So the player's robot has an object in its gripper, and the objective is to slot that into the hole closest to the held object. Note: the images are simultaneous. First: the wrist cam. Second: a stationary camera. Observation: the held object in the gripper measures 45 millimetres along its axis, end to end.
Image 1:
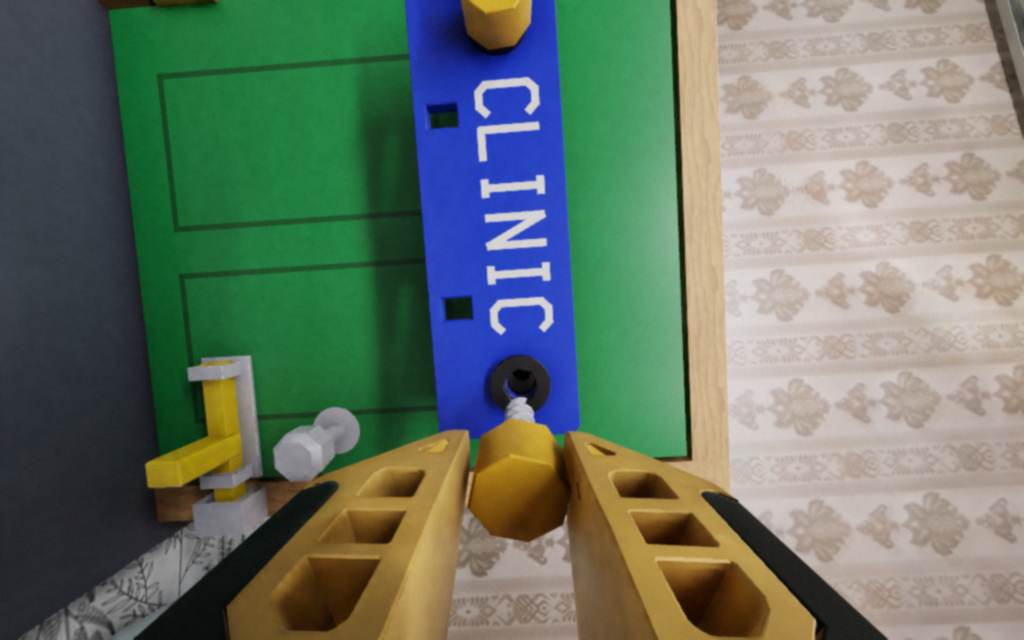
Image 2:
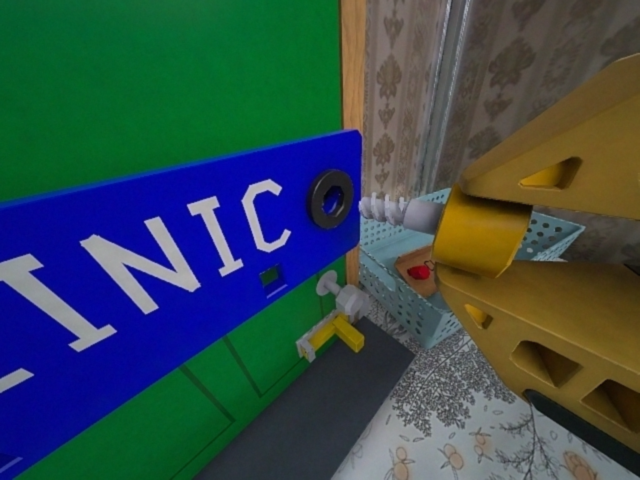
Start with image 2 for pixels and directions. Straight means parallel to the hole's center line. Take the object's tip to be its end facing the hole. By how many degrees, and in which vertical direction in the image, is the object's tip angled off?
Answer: 5° down

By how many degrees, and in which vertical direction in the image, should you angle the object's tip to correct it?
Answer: 5° up

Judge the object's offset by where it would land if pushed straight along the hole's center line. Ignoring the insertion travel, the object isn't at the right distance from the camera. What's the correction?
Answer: Bring it closer to the camera.

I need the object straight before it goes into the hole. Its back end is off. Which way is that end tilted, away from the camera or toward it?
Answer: Away from the camera.

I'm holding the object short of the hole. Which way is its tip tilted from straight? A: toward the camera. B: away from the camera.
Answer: A

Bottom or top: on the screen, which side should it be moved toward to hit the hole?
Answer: bottom

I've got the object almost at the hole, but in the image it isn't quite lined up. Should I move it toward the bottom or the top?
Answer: bottom
